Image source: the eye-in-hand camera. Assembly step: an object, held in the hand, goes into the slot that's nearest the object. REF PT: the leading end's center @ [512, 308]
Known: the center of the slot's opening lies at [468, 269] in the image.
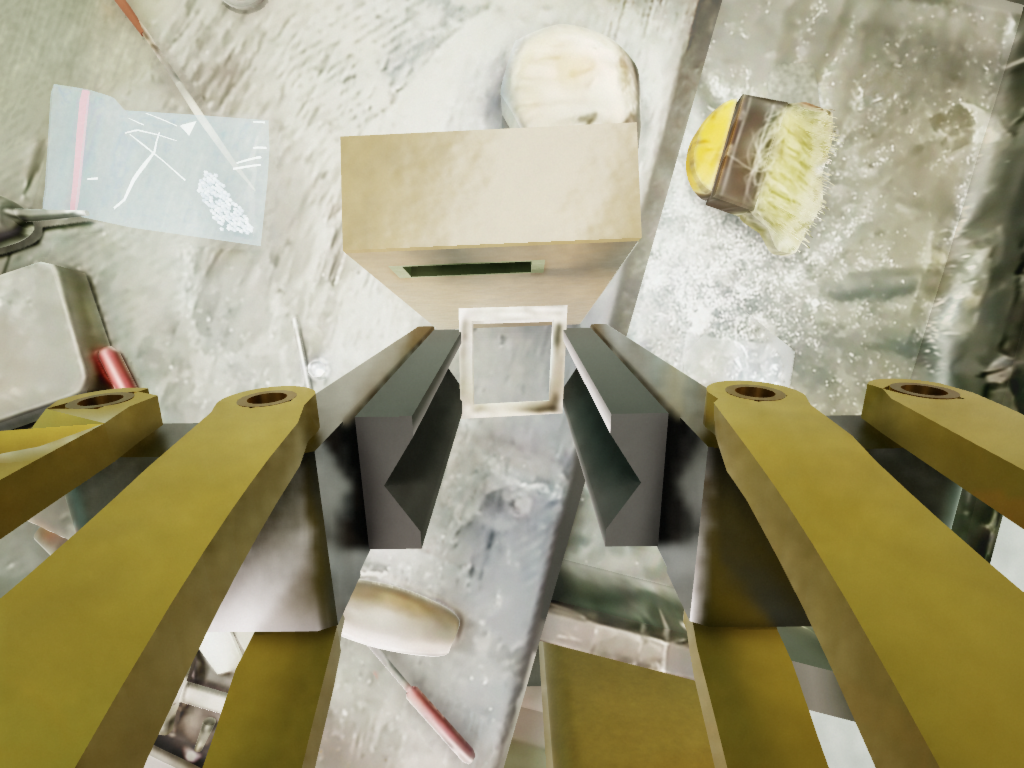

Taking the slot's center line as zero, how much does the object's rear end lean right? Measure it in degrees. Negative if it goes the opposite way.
0
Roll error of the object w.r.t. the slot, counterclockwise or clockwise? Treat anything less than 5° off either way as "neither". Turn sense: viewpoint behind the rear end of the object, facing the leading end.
neither
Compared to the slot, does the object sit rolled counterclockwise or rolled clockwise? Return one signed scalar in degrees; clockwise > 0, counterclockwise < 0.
2
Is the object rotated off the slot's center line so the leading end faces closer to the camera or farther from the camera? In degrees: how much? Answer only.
2° closer
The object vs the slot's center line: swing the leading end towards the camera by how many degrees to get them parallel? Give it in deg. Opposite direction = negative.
-2
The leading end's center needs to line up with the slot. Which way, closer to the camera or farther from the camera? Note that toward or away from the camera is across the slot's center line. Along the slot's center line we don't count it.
closer
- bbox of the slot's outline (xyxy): [402, 261, 531, 276]
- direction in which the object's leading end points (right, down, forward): [-0.03, -1.00, 0.00]
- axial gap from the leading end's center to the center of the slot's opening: 10 mm
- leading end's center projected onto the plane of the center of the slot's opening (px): [511, 271]
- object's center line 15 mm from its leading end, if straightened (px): [514, 365]
